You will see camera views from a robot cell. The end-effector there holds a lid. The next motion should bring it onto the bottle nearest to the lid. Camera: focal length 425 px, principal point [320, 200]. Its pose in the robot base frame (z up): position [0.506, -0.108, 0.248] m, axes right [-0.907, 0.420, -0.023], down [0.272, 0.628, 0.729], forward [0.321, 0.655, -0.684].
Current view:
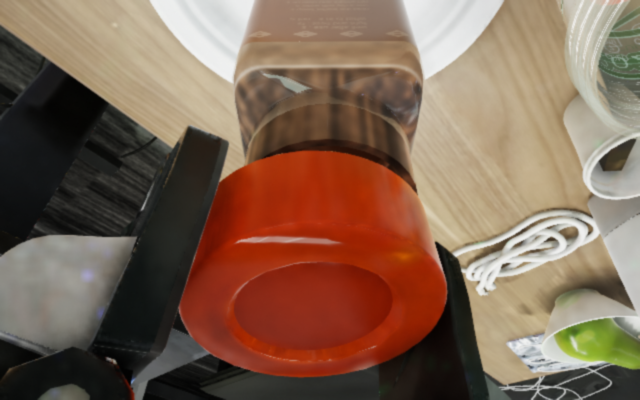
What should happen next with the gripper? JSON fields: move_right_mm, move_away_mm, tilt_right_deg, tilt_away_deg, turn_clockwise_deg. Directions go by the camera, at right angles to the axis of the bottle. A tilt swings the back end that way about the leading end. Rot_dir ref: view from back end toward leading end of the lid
{"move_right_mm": 3.1, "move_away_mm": 0.5, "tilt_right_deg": -4, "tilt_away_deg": 5, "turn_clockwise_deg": 0}
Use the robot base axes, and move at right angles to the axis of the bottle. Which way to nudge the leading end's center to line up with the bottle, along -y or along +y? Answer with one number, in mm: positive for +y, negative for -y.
1.8
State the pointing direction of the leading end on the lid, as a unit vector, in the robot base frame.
[0.11, 0.05, -0.99]
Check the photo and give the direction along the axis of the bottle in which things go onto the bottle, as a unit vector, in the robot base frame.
[0.00, 0.00, -1.00]
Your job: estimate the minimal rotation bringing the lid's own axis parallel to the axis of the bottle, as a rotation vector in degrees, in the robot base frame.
[-3, 6, 0]
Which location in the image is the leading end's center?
[310, 244]
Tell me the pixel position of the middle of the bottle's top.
[327, 209]
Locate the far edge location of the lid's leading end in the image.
[310, 310]
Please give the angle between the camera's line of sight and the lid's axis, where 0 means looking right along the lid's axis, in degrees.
48
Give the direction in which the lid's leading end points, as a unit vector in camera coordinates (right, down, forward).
[-0.05, -0.67, 0.74]
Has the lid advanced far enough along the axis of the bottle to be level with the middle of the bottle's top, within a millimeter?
No
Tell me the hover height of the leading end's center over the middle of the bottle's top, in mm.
9.5
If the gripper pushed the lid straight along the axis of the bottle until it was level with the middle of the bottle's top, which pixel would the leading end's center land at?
[312, 207]
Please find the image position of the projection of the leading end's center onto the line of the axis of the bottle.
[326, 246]
